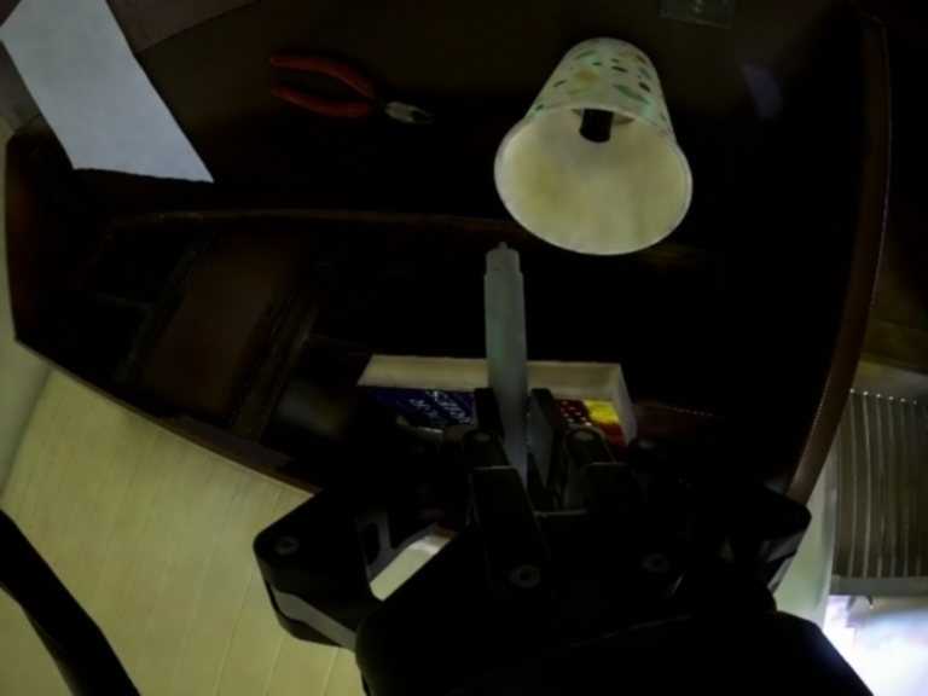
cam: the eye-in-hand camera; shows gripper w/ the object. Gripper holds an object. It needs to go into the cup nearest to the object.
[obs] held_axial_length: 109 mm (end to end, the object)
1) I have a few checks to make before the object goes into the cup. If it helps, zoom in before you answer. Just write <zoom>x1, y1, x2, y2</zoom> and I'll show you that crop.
<zoom>340, 0, 790, 450</zoom>
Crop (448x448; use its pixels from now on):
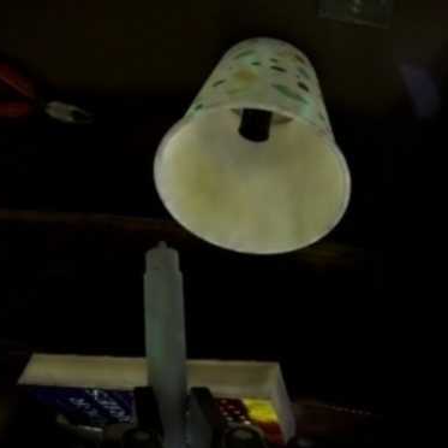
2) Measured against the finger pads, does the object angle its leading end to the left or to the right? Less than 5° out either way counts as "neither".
neither
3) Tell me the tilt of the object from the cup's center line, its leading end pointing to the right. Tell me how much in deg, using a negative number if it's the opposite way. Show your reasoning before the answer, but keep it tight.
Leading end at (161, 241)
50 mm back along its center line: (165, 353)
If it were straight, that would be at (129, 340)
The difference has a component of 36.6 px to the right
At about 2.59 px/mm, that's 36.6 / 2.59 = 14.1 mm
Its rear end leans asin(14.1 / 50) = 16° that way, so its leading end points to the left
Answer: -16
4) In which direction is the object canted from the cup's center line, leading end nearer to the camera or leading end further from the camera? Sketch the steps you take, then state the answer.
If it were straight, the object would be seen about 50° from end-on
It's seen about 61° from end-on
Its rear end leans 61 - 50 = 11° further from the camera, so its leading end points nearer to the camera
Answer: nearer
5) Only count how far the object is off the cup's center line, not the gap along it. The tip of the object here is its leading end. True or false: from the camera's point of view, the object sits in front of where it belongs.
False
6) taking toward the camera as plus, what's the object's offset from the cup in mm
-15.9 mm
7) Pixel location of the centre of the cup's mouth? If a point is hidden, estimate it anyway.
(251, 188)
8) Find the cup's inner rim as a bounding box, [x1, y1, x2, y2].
[160, 108, 343, 249]
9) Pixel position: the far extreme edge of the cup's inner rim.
(231, 246)
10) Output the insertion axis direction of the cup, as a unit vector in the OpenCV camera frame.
[0.28, -0.86, 0.43]
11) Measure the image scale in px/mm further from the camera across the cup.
1.7
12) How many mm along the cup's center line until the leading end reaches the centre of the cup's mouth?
30.8 mm
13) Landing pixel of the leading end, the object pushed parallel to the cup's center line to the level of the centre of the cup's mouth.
(176, 195)
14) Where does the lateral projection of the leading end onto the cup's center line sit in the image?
(243, 237)
